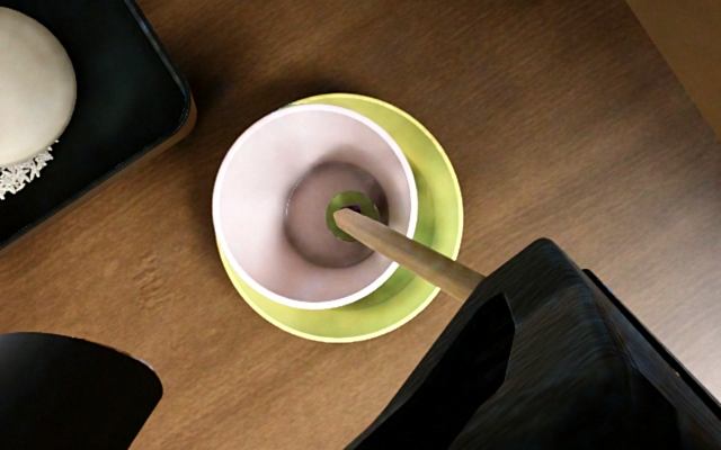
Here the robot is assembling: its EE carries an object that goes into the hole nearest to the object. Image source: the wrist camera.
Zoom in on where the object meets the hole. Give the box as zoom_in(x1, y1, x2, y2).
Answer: zoom_in(290, 170, 410, 290)
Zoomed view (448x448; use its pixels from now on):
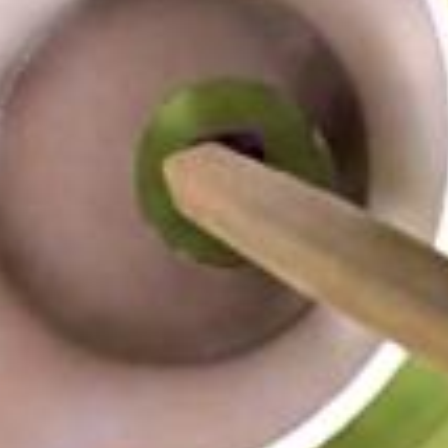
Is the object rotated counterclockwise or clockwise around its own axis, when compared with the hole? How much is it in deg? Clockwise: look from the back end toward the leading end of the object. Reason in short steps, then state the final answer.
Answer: Across its leading end, its midline runs from [168, 187] to [225, 167]
Matched to the hole, that would run from [166, 182] to [226, 172]
So it's rolled about 10° counterclockwise
Final answer: counterclockwise, 10 degrees
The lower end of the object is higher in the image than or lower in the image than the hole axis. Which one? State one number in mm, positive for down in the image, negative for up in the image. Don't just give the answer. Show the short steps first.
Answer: Leading end at [196, 177], hole at [228, 171]
Gap along the axis ≈ 5.3 mm
Pushed straight in, it lands at [201, 179]
Its miss has a component of 8.0 px down in the image
Scale that way ≈ 8.55 px/mm
Offset = 8.0 / 8.55 = 0.9 mm
Final answer: 0.9
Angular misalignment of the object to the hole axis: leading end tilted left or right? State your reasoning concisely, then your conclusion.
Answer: Leading end at [196, 177]
50 mm back along its center line: [269, 217]
If it were straight, that would be at [144, 150]
The difference has a component of 122.9 px right
At about 10.34 px/mm, that's 122.9 / 10.34 = 11.9 mm
Its back end leans asin(11.9 / 50) = 14° that way, so its leading end points left
Final answer: left
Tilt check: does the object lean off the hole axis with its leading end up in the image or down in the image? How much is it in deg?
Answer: up, 7 degrees
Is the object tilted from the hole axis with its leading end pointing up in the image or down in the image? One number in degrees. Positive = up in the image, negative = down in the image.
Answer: 7
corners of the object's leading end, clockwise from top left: [158, 159], [215, 138], [234, 195], [178, 216]
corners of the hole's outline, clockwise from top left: [185, 141], [258, 128], [270, 201], [198, 214]
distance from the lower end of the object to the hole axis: 3.3 mm
